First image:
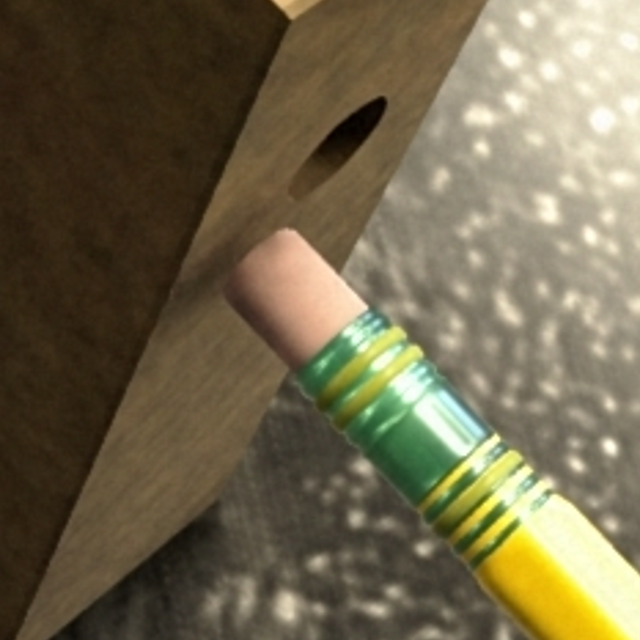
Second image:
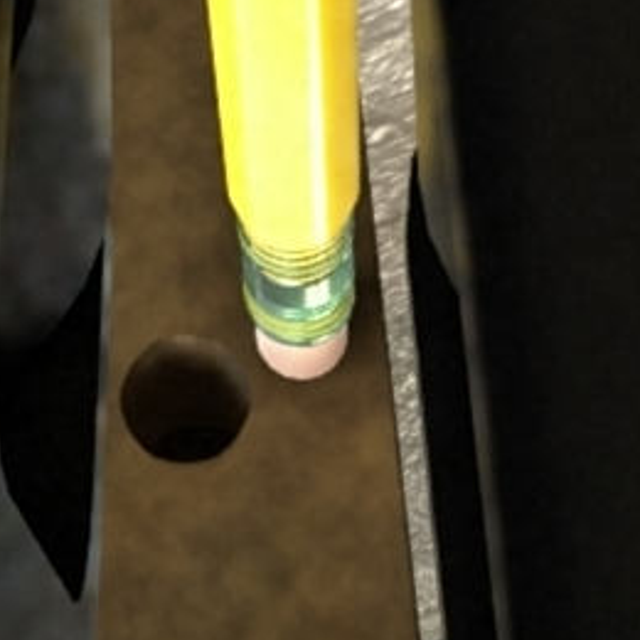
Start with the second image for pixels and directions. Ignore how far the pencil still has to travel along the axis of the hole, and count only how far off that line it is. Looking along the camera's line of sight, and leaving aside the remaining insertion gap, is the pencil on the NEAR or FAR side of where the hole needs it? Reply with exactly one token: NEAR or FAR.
FAR
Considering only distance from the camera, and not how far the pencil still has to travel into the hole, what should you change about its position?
Move it closer to the camera
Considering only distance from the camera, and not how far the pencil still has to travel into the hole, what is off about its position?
It is too far from the camera
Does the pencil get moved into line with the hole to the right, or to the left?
left
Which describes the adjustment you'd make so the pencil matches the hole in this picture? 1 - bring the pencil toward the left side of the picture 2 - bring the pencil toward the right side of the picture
1
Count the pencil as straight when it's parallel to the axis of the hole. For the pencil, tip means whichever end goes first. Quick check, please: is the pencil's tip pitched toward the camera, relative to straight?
Yes
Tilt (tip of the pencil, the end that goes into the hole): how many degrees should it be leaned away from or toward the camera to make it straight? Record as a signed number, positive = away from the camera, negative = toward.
5°
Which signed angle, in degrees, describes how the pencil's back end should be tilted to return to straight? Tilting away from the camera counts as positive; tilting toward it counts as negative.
-5°
